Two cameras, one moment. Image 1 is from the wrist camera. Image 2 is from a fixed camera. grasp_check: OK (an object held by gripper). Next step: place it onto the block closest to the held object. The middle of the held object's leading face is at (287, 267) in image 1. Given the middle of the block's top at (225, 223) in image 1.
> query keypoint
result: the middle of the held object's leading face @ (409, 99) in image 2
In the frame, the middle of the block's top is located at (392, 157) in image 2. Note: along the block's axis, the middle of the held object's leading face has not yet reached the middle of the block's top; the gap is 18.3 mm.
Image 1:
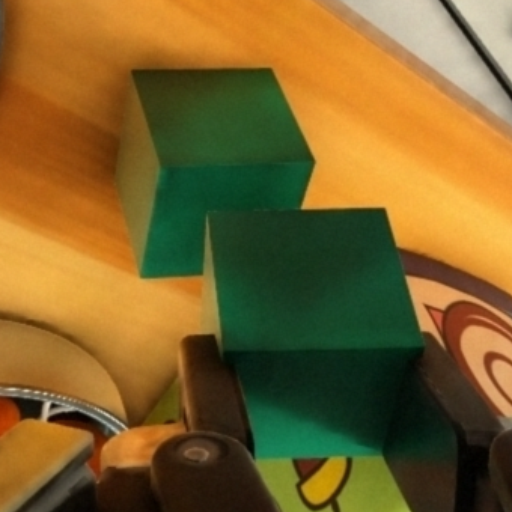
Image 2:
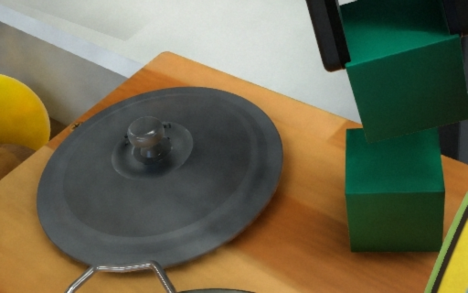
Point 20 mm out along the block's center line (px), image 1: (253, 301)
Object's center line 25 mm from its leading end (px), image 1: (309, 385)
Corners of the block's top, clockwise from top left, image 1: (160, 165), (318, 160), (282, 273), (139, 280)
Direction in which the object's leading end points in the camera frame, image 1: [-0.03, -0.72, 0.70]
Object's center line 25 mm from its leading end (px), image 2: (394, 33)
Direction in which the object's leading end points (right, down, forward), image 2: [0.33, 0.68, 0.66]
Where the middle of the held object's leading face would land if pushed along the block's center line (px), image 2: (409, 143)
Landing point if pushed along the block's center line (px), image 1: (259, 196)
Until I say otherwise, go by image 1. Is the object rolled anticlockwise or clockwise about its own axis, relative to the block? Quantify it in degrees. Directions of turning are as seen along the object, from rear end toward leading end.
Anticlockwise, 7.3°
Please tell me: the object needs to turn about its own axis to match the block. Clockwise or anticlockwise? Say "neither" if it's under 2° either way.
Clockwise
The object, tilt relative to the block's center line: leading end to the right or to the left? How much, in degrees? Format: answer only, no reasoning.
Right, 8.6°
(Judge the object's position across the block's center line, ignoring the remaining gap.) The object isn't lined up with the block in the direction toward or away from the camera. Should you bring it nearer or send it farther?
Farther
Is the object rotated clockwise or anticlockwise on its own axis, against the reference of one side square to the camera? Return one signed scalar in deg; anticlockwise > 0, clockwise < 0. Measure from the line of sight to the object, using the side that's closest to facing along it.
-12.8
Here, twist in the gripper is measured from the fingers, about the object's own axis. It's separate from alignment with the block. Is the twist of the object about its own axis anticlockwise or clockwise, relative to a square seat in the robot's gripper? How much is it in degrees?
Clockwise, 0.2°
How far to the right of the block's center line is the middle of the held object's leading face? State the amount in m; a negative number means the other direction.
0.008
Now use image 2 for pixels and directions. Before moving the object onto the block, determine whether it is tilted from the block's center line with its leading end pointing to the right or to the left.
Right
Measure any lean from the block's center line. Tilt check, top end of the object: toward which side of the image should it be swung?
Right
